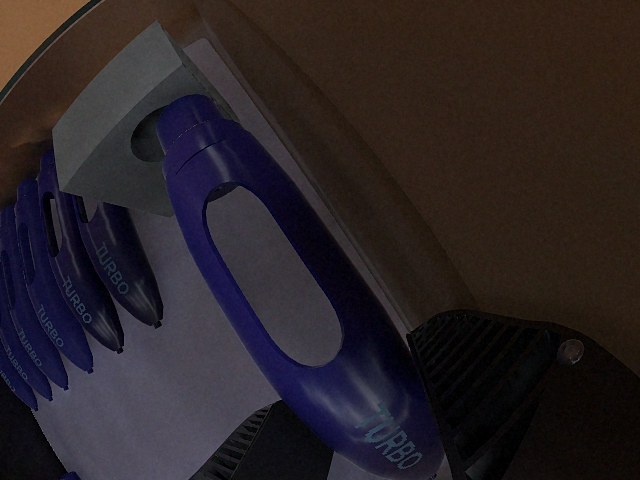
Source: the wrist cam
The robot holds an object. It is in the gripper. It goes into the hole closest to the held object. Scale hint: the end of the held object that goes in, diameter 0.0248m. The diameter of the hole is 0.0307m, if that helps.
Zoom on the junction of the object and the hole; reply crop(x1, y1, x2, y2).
crop(10, 0, 390, 380)
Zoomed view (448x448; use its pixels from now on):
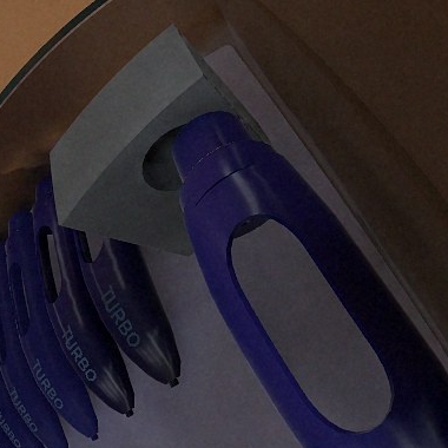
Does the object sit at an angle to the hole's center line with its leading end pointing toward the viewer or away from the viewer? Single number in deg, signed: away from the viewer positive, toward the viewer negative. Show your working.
If it were straight, the object would be seen about 47° from end-on
It's seen about 46° from end-on
Its rear end leans 47 - 46 = 1° toward the viewer, so its leading end points away from the viewer
Answer: 1
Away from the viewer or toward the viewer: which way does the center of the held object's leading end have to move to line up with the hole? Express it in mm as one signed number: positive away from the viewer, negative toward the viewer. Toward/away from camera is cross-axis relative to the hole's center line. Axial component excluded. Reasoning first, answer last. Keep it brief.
Leading end at [207, 140], hole at [185, 158]
Gap along the axis ≈ 2.7 mm
Pushed straight in, it lands at [204, 135]
Its miss has a component of 11.5 px toward the viewer
Scale that way ≈ 1.97 px/mm
Offset = 11.5 / 1.97 = 5.8 mm
Answer: 5.8
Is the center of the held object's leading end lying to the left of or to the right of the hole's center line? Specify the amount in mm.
Right, 9.0 mm
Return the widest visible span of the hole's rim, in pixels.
93 px
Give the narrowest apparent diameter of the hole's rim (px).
59 px
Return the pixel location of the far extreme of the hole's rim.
[198, 182]
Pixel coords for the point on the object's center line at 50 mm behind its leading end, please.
[280, 266]
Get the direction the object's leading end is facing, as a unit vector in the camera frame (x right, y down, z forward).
[-0.56, -0.81, 0.15]
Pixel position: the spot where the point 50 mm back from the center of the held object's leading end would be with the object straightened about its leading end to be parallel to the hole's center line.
[280, 268]
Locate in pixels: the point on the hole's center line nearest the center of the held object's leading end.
[187, 164]
